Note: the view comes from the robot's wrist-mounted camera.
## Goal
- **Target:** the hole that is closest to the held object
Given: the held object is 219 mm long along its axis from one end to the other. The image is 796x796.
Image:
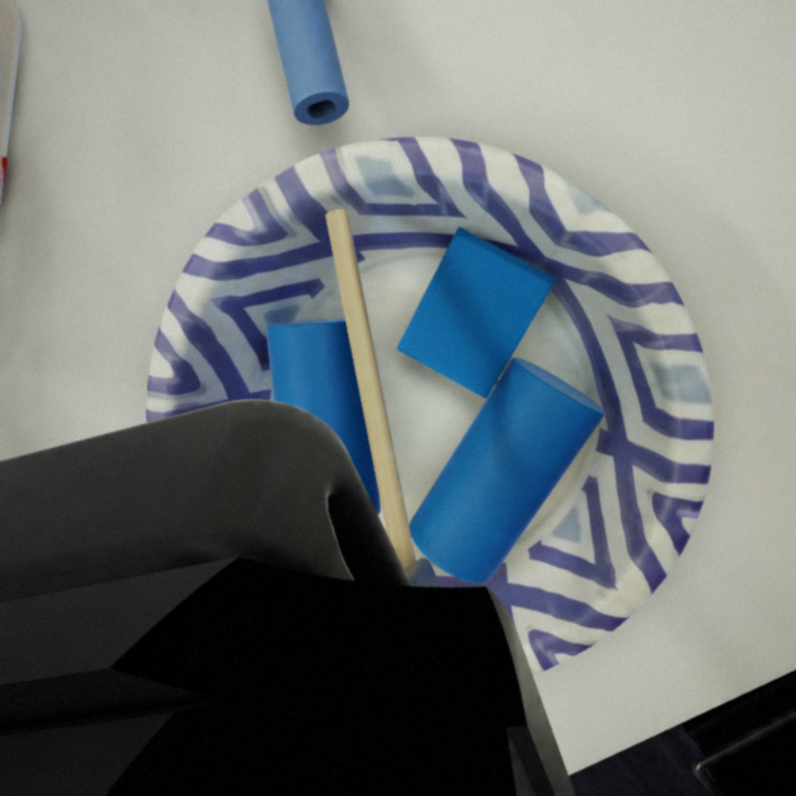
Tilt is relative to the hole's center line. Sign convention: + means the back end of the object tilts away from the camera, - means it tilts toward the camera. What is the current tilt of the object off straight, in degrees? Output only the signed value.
-6.4
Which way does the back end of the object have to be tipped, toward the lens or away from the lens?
Away from the lens
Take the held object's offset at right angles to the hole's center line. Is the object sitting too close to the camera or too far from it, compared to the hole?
Too close
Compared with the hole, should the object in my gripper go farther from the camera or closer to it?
It should go farther from the camera.
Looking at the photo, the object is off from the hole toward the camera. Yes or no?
Yes
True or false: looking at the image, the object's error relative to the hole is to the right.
False
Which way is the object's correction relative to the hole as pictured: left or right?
Right
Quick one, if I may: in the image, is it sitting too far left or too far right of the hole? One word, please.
left
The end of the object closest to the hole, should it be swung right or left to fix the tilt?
It should be swung left.
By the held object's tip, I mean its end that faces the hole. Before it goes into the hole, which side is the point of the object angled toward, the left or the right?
It's angled toward the right.
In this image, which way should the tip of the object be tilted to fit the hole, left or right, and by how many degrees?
Left, 2.1 degrees
